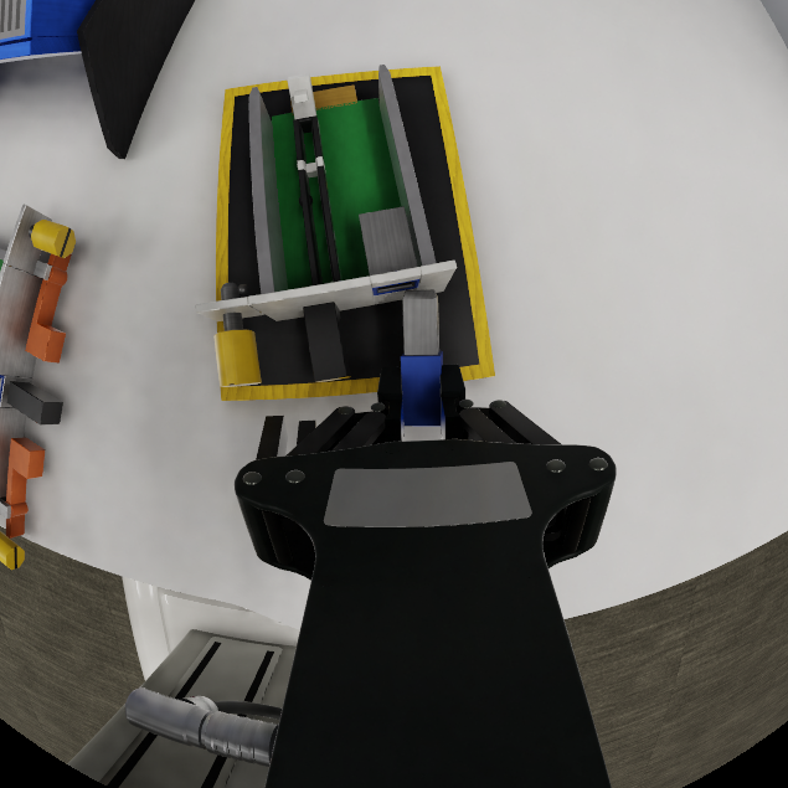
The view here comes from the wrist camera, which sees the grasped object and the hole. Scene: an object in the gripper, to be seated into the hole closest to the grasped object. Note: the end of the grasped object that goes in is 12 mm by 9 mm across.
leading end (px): [420, 290]
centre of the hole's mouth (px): [396, 288]
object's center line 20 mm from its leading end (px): [421, 345]
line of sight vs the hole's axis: 78 degrees
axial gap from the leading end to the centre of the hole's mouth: 3 mm
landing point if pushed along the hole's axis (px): [418, 283]
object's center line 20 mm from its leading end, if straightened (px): [432, 344]
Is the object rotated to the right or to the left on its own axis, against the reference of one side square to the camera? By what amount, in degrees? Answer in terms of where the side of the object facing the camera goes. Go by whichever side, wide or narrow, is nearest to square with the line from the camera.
left, 6 degrees
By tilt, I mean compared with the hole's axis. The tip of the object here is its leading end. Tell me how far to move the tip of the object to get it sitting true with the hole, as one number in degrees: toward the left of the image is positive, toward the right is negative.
10°
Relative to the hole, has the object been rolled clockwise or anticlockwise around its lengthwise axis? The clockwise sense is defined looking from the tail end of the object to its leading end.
anticlockwise
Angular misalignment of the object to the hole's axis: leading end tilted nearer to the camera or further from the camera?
nearer
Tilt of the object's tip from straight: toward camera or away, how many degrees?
Toward, 12°
